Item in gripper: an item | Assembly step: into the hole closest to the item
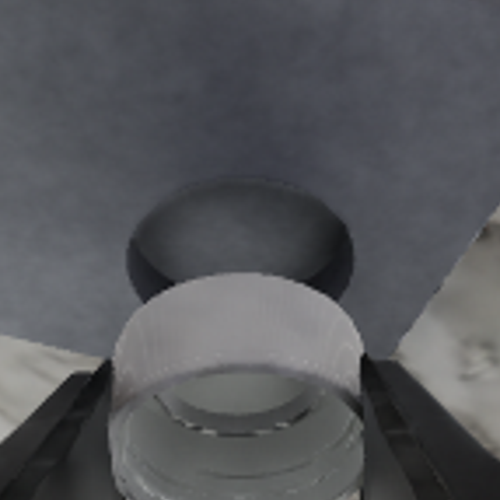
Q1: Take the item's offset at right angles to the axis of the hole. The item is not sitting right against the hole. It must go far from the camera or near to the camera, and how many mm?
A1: Far from the camera, by 8.8 mm.
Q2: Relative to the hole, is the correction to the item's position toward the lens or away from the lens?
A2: Away from the lens
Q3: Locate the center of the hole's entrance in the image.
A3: (240, 264)
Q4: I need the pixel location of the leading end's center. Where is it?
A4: (238, 355)
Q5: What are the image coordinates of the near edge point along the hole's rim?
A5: (239, 177)
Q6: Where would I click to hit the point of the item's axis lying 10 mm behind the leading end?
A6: (240, 420)
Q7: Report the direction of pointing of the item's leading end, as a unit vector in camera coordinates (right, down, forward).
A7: [-0.05, -0.68, 0.73]
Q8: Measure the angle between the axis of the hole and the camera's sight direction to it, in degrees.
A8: 45 deg
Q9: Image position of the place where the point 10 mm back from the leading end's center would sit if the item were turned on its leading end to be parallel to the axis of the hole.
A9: (239, 421)
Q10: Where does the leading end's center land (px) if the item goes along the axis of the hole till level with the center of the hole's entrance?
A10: (237, 218)
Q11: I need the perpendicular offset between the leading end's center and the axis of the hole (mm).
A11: 8.8 mm
